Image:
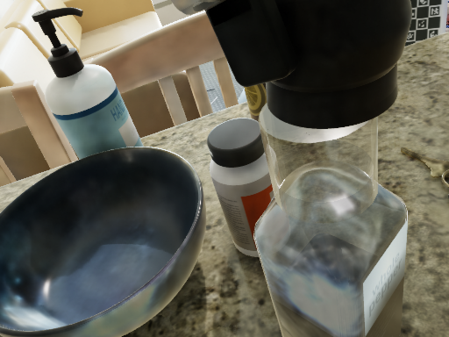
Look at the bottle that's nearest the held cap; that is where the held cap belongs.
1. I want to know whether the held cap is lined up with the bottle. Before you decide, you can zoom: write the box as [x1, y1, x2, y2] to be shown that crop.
[199, 0, 449, 250]
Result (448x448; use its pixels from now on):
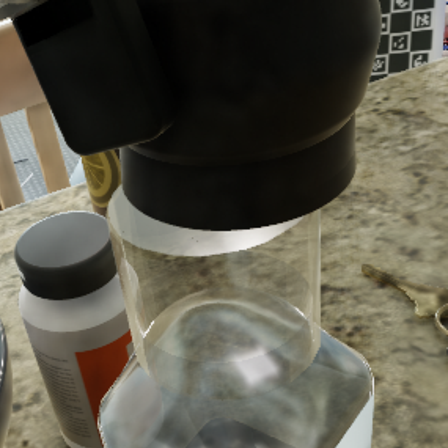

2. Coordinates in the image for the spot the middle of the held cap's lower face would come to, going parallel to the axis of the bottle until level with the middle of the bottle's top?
(234, 177)

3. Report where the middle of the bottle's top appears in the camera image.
(208, 194)

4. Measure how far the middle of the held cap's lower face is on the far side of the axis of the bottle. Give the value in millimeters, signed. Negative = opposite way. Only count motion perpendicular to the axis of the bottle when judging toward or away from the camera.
5

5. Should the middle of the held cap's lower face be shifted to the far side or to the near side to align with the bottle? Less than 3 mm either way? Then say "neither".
near side

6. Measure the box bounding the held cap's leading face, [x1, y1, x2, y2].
[121, 116, 356, 231]

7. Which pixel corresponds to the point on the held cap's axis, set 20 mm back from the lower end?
(229, 77)

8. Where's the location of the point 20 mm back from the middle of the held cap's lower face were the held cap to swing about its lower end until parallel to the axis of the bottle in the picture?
(226, 78)

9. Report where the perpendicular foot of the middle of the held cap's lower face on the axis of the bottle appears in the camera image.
(207, 184)

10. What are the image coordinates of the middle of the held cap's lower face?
(233, 168)

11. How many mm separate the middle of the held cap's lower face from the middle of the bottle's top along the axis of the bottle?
2 mm

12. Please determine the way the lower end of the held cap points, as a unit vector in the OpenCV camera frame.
[0.20, 0.77, 0.61]

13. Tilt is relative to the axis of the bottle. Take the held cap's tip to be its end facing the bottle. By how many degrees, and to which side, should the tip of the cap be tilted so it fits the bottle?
2° to the right

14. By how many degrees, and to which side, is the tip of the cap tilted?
2° to the left

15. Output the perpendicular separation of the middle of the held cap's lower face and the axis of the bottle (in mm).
8
